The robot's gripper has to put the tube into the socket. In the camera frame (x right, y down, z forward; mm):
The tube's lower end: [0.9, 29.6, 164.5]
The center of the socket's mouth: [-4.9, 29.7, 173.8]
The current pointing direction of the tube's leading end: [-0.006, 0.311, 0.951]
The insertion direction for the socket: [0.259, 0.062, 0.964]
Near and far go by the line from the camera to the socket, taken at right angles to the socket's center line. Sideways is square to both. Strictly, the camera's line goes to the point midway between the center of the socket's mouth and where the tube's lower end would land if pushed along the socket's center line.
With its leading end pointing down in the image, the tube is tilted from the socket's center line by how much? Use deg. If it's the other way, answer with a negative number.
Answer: 7.7

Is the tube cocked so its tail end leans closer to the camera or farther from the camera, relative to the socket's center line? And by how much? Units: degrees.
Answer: 19.5° closer

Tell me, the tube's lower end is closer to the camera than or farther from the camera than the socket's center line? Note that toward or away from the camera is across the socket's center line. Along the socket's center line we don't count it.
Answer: closer

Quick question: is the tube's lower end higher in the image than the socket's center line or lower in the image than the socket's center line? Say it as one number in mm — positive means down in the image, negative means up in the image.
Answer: 3.5
